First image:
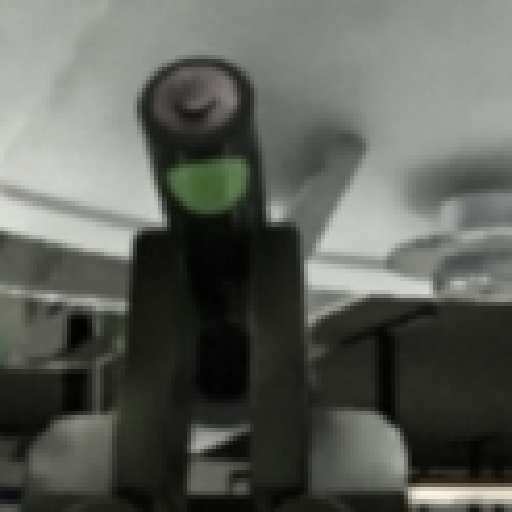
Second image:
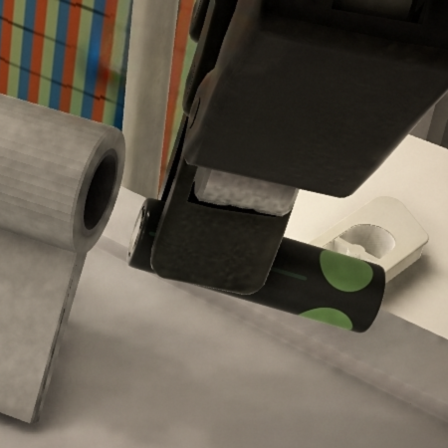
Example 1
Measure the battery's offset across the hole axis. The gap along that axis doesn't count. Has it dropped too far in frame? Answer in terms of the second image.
Yes
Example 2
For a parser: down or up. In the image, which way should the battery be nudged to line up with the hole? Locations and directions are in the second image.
up
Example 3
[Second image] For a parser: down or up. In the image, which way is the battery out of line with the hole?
down
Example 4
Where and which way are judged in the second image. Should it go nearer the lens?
Yes
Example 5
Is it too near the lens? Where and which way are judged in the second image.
No
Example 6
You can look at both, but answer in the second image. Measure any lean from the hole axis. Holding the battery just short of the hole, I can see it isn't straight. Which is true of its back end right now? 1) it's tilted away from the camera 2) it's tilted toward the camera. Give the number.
1
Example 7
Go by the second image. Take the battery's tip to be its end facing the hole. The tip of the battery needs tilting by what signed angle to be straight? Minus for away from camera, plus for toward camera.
-22°
